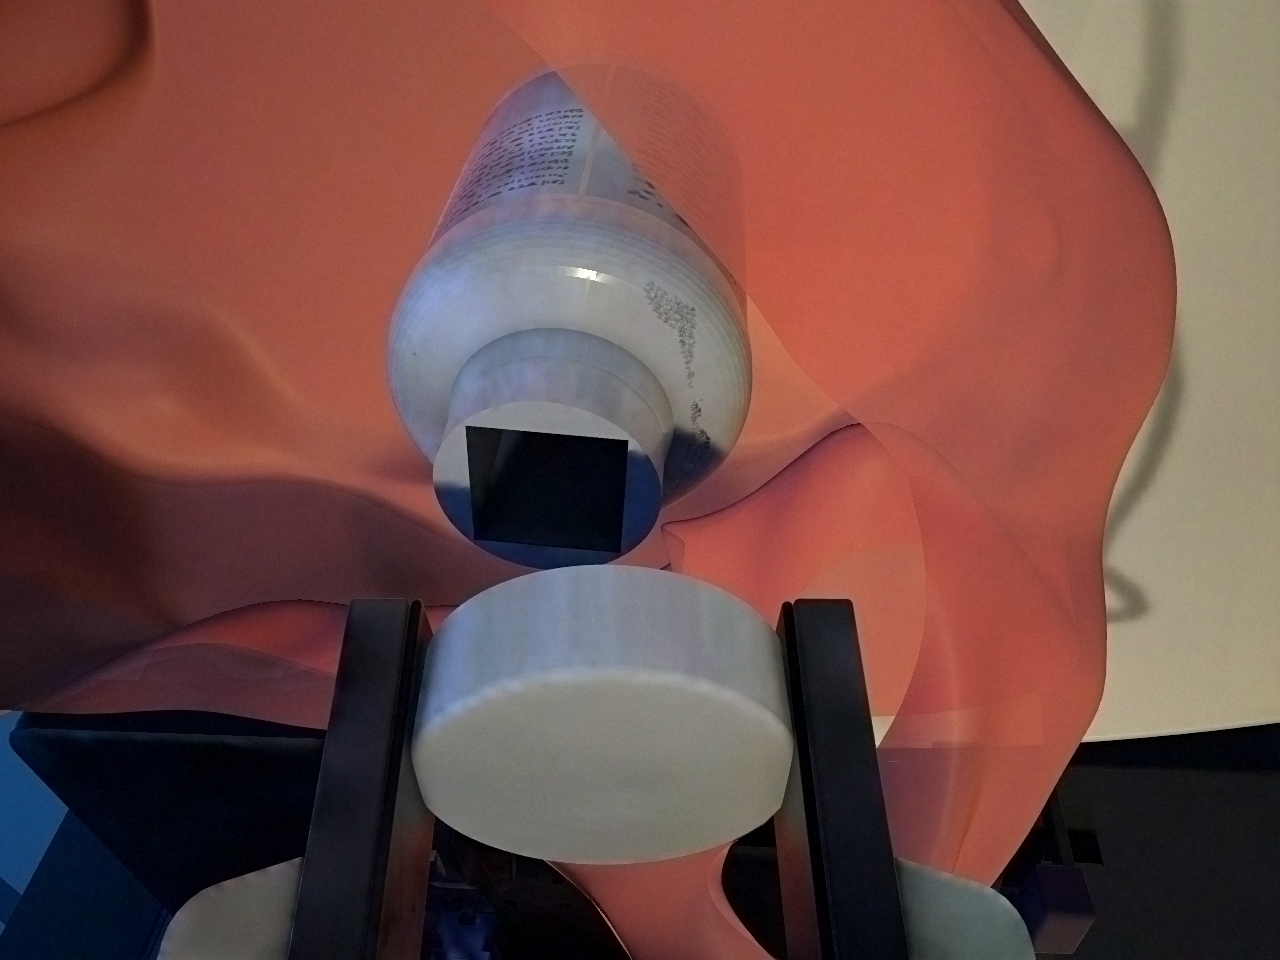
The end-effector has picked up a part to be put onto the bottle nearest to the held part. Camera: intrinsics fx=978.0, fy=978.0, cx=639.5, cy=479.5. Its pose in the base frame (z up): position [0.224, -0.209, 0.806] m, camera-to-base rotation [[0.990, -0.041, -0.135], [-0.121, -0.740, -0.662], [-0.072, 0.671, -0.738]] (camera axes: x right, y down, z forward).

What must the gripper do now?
Tilt the part's back end 5° left, pivoting on its leading end. Move the part 10.8 mm left and 3.5 mm away from the camera. Then guide it straight on.

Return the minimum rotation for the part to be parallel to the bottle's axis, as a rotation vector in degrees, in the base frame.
[-3, -5, 0]

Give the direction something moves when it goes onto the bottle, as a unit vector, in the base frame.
[0.00, 0.00, -1.00]

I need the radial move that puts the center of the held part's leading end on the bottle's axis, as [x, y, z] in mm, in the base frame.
[-11.3, -0.4, 0.0]

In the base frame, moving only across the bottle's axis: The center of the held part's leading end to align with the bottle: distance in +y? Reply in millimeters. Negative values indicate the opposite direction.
-0.4

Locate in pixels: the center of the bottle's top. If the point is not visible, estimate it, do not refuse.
[546, 493]

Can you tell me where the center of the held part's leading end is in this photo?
[606, 680]

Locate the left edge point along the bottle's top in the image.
[431, 474]

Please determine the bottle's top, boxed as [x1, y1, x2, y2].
[433, 402, 660, 571]

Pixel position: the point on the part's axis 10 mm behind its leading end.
[605, 763]

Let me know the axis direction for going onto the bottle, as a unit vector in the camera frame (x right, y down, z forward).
[0.07, -0.67, 0.74]

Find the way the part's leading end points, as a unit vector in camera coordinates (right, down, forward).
[-0.01, -0.71, 0.71]

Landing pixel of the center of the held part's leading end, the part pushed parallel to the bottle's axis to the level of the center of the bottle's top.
[629, 487]

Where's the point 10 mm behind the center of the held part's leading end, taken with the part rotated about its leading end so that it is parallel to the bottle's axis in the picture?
[596, 761]
